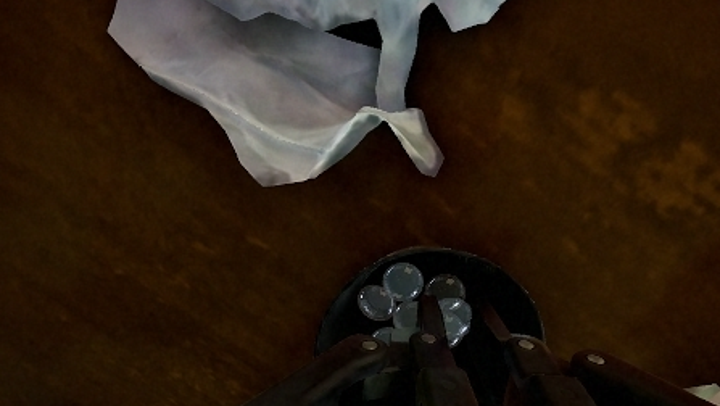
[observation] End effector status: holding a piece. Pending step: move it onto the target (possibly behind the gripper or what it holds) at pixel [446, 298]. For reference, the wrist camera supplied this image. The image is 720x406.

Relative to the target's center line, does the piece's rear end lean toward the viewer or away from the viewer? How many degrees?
5° away
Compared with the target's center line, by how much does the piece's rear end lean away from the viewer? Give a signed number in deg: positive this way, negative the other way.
5
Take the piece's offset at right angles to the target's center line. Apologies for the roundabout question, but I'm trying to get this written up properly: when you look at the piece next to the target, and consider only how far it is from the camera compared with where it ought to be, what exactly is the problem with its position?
It's too far from the camera
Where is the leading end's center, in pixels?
(449, 314)
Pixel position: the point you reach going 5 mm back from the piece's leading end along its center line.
(451, 320)
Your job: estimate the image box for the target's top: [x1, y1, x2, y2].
[433, 286, 458, 309]
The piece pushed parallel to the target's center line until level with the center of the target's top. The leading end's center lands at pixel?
(446, 303)
